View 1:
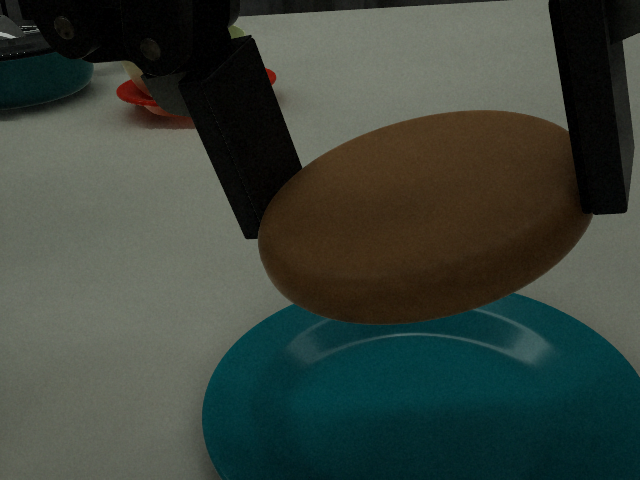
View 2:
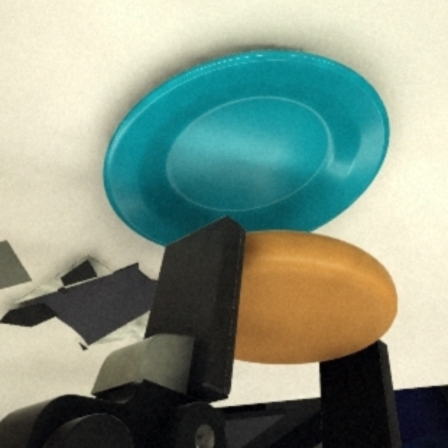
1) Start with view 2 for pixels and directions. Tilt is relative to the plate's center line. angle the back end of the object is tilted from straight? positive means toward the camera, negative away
+4°
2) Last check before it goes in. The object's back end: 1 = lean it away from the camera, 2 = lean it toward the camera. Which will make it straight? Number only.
1
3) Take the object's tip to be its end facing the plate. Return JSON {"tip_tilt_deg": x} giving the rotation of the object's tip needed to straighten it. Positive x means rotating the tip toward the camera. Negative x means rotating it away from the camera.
{"tip_tilt_deg": 4}
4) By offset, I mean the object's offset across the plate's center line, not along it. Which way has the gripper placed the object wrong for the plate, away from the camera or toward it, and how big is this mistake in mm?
Away from the camera, 3.8 mm.
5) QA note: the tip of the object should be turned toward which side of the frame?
Left
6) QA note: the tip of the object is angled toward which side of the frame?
Right
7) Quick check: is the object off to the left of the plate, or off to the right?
It's off to the left.
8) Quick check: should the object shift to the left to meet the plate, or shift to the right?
It should shift to the right.
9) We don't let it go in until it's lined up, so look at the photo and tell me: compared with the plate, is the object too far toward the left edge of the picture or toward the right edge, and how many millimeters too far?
Toward the left edge, 1.7 mm
